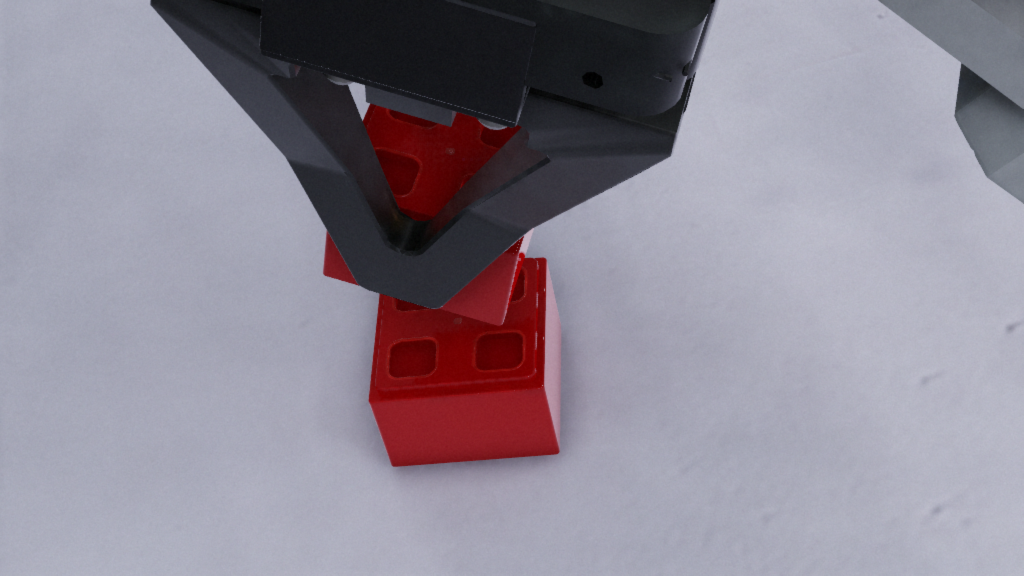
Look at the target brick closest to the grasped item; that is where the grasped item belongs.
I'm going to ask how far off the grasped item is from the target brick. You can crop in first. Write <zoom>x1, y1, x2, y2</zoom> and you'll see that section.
<zoom>220, 20, 650, 450</zoom>
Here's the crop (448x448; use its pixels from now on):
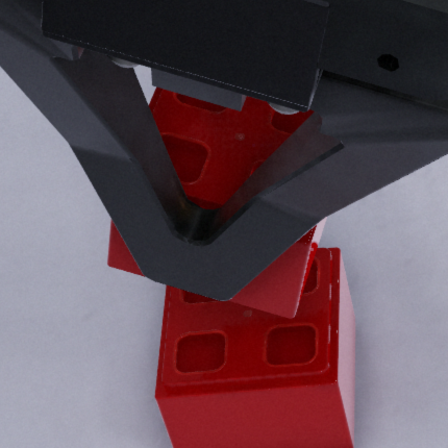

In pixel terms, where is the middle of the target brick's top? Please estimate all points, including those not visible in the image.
(247, 313)

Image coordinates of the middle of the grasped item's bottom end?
(225, 221)

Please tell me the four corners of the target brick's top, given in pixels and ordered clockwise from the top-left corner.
(172, 259), (331, 244), (328, 371), (159, 385)

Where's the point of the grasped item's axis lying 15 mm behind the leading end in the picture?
(235, 161)

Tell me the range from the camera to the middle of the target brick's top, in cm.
31.9 cm

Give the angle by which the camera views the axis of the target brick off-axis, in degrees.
43°

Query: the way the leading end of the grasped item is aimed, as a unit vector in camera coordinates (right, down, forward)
[-0.13, 0.61, 0.78]

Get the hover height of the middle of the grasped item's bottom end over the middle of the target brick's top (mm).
20.7 mm

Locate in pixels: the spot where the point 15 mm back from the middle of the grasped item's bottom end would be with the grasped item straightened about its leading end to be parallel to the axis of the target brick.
(207, 156)

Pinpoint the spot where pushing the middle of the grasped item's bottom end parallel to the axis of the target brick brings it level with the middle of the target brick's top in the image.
(249, 305)

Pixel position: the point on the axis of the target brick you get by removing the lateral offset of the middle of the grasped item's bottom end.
(223, 230)

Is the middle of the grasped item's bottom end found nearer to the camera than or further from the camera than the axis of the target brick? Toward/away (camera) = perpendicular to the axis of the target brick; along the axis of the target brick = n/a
Further

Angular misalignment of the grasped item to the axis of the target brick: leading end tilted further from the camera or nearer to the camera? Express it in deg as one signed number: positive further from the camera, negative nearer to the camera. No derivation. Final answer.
+9

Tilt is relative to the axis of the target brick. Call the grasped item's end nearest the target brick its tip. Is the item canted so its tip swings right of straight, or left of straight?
Left

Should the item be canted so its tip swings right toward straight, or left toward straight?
Right

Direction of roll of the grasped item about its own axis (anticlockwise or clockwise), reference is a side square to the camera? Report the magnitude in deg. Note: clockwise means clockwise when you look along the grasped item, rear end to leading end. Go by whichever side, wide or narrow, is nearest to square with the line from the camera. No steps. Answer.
Clockwise, 9°

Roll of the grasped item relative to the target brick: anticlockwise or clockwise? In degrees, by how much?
Clockwise, 13°

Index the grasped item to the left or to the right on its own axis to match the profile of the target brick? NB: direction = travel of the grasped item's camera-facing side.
Right
